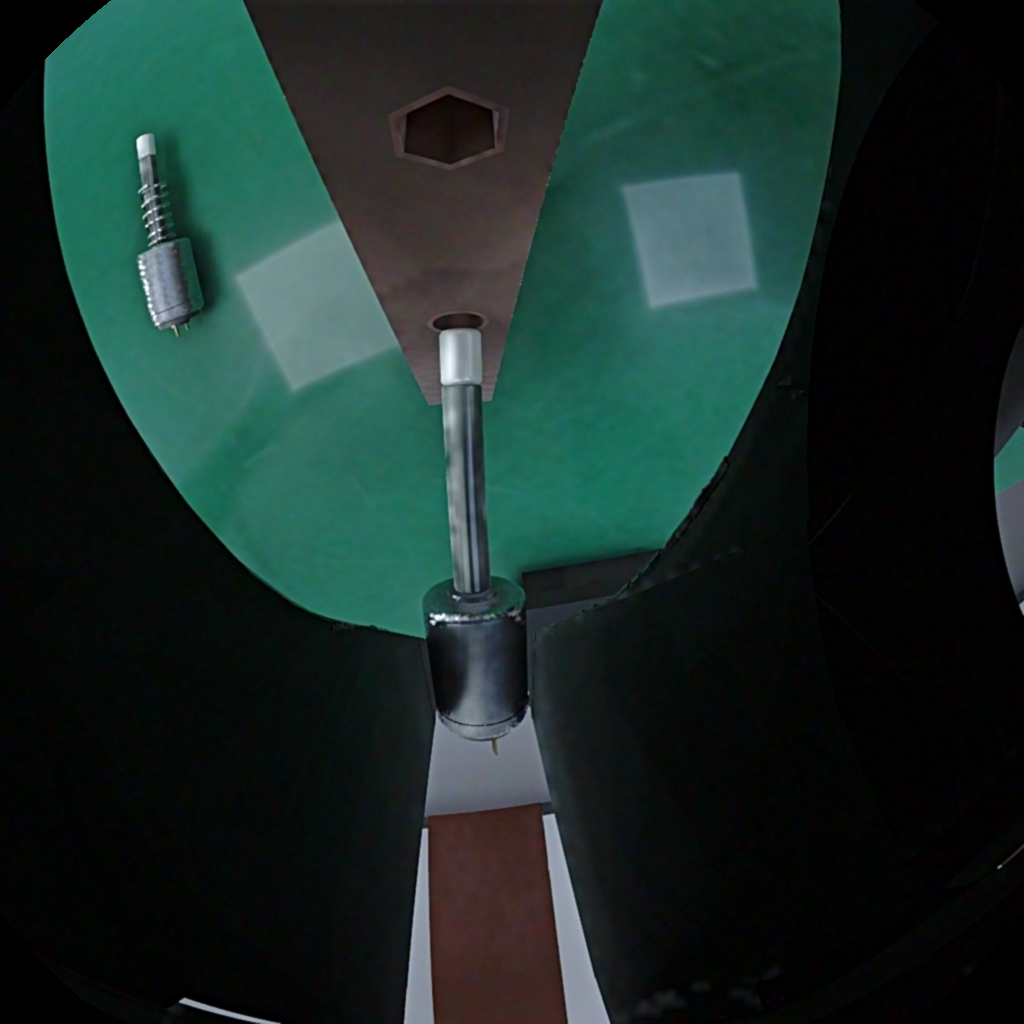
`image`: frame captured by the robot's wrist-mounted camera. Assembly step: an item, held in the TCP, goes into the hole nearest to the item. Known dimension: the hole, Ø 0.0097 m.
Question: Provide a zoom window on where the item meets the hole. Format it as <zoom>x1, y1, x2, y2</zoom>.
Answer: <zoom>350, 250, 580, 480</zoom>
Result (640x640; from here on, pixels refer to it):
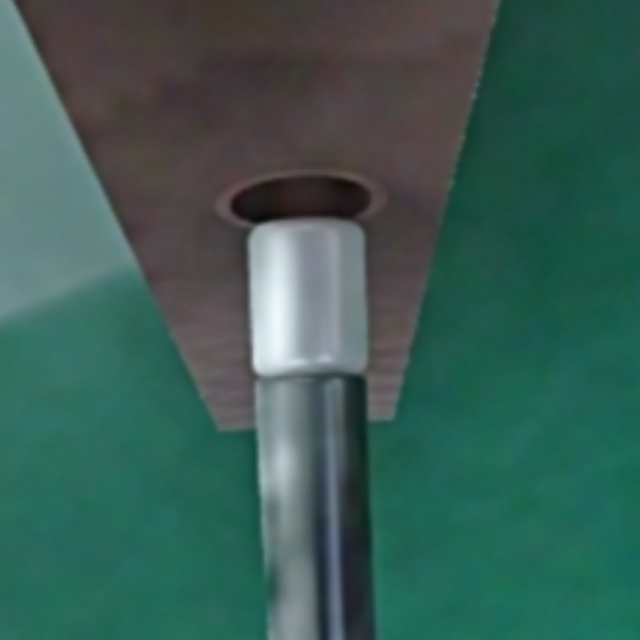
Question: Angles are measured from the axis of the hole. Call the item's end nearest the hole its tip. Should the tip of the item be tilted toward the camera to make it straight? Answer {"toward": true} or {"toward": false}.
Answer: {"toward": false}
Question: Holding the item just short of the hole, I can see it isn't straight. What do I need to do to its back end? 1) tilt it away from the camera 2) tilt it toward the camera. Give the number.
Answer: 2
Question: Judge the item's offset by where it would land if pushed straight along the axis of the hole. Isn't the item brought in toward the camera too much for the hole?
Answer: Yes
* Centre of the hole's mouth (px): (301,202)
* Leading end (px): (305,224)
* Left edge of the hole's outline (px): (229,207)
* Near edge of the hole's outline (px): (300,175)
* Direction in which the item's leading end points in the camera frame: [-0.03, -0.97, -0.25]
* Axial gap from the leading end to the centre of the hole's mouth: 2.8 mm
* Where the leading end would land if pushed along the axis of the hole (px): (304,185)
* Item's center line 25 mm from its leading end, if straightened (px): (327,606)
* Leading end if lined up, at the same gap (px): (303,240)
